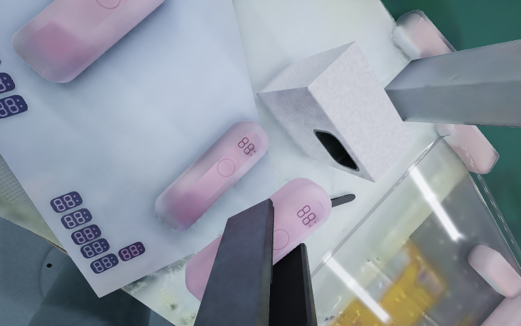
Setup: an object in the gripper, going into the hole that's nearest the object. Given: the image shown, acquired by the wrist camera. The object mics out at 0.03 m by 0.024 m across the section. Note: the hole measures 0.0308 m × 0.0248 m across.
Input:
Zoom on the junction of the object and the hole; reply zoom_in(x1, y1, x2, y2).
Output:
zoom_in(190, 66, 450, 326)
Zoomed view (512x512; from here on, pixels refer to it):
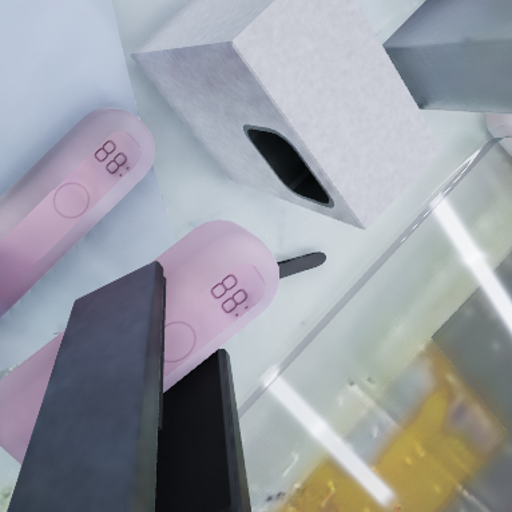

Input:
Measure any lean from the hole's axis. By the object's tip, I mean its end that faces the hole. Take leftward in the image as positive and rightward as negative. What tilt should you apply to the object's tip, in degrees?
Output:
7°

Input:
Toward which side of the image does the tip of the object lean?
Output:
Right

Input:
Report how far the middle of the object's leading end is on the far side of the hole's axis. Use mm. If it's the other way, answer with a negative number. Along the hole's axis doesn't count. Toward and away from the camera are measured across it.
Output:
2.2

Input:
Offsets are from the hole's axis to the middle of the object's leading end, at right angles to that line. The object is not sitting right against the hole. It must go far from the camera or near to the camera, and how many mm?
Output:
Near to the camera, by 2.2 mm.

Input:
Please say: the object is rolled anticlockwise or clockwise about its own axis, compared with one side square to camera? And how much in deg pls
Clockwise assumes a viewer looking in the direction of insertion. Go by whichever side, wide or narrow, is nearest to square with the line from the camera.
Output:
clockwise, 34 degrees

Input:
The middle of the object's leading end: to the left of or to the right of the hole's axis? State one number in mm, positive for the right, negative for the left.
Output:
11.2

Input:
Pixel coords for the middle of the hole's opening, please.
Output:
[287, 166]

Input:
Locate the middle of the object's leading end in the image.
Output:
[260, 243]

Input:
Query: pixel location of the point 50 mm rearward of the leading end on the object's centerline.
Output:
[134, 343]

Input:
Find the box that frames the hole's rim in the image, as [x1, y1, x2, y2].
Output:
[247, 129, 329, 203]

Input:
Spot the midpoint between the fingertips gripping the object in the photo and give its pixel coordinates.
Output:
[153, 329]

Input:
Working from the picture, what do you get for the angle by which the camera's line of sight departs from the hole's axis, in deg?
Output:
72 degrees

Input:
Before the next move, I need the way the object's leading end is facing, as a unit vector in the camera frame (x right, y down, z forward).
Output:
[0.79, -0.61, 0.07]

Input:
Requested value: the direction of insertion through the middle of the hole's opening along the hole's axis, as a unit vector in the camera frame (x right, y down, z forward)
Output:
[0.71, -0.69, 0.10]

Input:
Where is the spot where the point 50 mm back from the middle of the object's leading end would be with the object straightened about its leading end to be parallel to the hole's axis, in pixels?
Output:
[147, 358]

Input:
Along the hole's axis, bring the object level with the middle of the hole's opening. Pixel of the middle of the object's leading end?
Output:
[312, 191]
